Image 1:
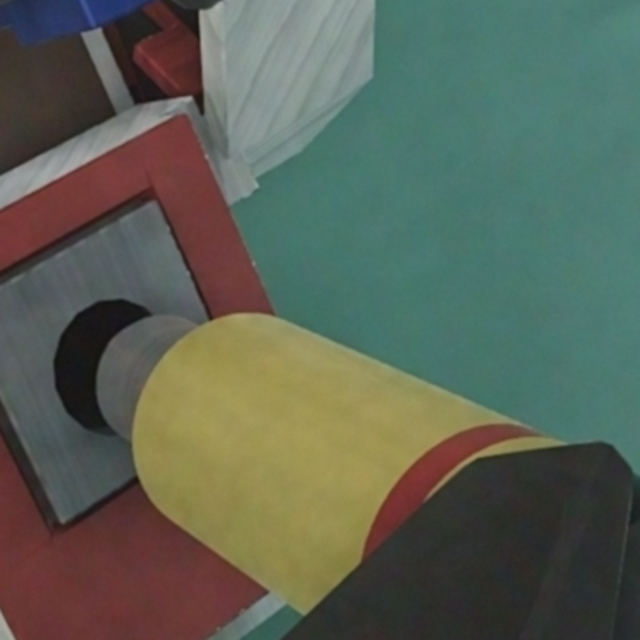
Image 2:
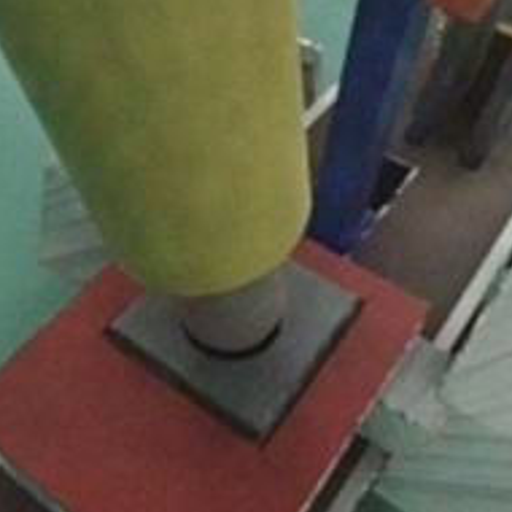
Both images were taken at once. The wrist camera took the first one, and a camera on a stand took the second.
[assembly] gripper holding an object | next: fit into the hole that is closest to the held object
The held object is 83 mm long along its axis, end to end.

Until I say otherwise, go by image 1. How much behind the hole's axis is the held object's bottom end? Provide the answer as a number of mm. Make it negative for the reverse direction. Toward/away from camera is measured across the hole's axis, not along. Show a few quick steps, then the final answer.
Image 1: leading end at (146, 373), hole at (115, 367)
Image 2: leading end at (234, 312), hole at (231, 315)
Let g be the gap along the axis, d the offset away from image 1's camera, and s the offset downward in image 1
s ≈ 0.3 mm
In image 1 it looks 3.4 mm out along the axis: 0.47 g + 0.88 d = 3.4
In image 2 it looks 0.4 mm out along the axis: 0.54 g - 0.77 d - 0.34 s = 0.4
Solving: g = 3.7 mm, d = 1.9 mm
Answer: 1.9

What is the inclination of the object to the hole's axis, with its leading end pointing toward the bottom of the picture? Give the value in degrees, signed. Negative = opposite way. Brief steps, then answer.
Leading end at (146, 373)
30 mm back along its center line: (281, 449)
If it were straight, that would be at (304, 389)
The difference has a component of 62.0 px toward the bottom of the picture
At about 10.86 px/mm, that's 62.0 / 10.86 = 5.7 mm
Its rear end leans asin(5.7 / 30) = 11° that way, so its leading end points toward the top of the picture
Answer: -11

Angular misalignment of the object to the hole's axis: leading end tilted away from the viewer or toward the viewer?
Away
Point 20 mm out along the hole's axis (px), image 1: (211, 376)
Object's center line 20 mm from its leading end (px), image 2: (206, 216)
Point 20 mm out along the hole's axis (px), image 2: (238, 222)
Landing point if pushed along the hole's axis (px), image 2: (233, 326)
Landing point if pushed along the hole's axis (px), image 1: (130, 371)

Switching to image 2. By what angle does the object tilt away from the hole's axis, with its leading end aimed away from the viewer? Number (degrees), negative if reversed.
2

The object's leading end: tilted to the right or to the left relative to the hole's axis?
Right

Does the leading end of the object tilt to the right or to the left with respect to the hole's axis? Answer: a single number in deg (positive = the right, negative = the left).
11
